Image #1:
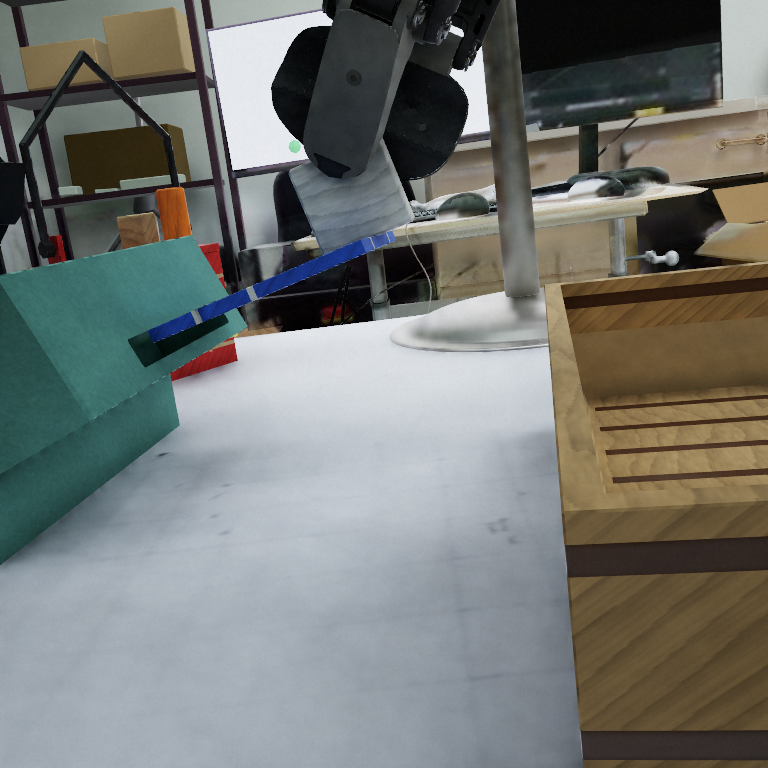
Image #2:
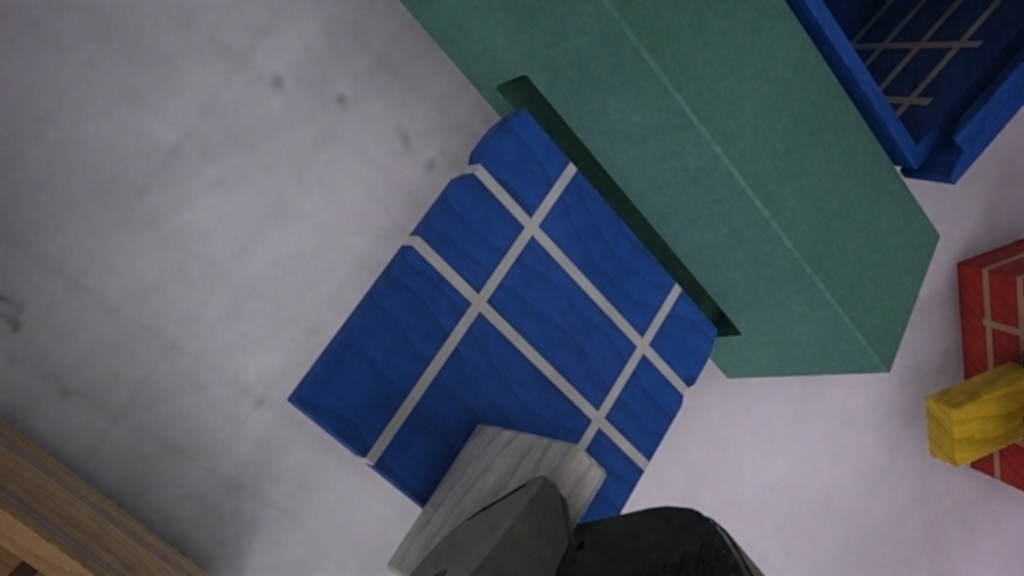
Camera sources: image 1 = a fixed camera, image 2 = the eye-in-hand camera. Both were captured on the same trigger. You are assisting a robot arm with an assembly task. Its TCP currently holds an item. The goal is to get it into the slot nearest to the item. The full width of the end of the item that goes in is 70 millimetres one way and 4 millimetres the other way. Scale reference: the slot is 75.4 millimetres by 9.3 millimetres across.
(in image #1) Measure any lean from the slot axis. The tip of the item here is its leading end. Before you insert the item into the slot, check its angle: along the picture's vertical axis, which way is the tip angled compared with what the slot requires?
Up

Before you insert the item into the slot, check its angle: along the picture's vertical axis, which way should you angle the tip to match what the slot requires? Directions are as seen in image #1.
Down

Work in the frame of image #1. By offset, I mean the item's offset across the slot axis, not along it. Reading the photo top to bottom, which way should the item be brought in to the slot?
Toward the bottom

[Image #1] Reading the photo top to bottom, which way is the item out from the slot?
Toward the top

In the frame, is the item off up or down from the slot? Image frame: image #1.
up
